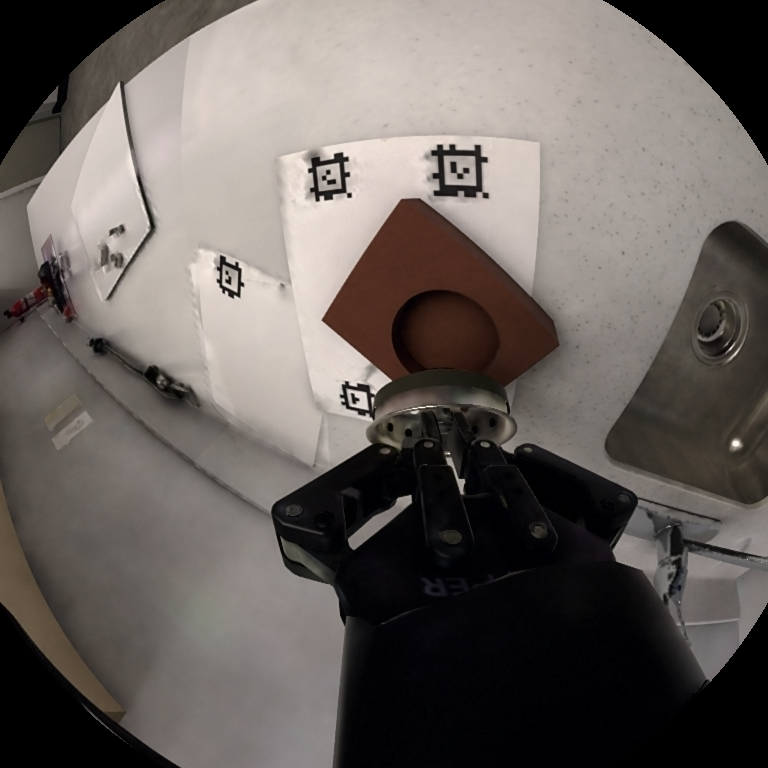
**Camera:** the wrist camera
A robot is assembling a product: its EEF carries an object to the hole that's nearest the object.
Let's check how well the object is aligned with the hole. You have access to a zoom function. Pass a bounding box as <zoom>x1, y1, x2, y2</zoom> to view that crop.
<zoom>330, 240, 550, 460</zoom>
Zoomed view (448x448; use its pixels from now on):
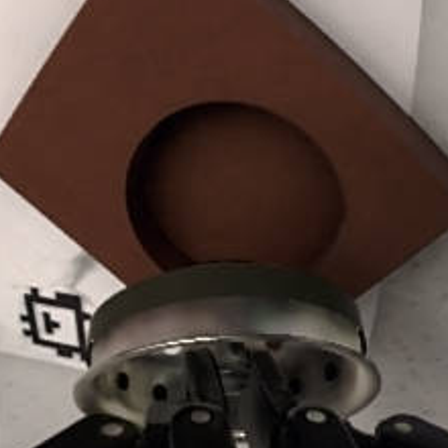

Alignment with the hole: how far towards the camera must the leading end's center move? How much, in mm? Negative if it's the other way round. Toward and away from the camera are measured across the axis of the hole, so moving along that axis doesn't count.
2.5

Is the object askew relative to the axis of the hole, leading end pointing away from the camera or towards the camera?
Towards

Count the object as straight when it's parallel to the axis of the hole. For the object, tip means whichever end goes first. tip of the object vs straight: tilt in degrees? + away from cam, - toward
-20°

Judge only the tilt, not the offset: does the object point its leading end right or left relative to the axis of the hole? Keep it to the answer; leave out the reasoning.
Left

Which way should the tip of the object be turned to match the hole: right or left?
Right

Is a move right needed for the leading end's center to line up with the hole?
No

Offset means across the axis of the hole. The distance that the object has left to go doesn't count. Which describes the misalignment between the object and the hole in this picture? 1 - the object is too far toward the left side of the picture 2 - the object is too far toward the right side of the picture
2

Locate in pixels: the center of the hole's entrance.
(231, 210)

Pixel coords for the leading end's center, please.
(223, 298)

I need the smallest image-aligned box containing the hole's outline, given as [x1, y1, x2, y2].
[125, 101, 345, 304]

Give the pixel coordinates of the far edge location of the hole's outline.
(194, 292)

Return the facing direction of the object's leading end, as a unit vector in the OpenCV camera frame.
[0.04, -0.87, 0.49]

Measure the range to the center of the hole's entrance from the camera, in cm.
21.4 cm

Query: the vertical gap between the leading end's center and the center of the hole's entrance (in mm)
43.8 mm

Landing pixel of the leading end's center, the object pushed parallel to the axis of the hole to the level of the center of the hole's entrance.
(253, 227)
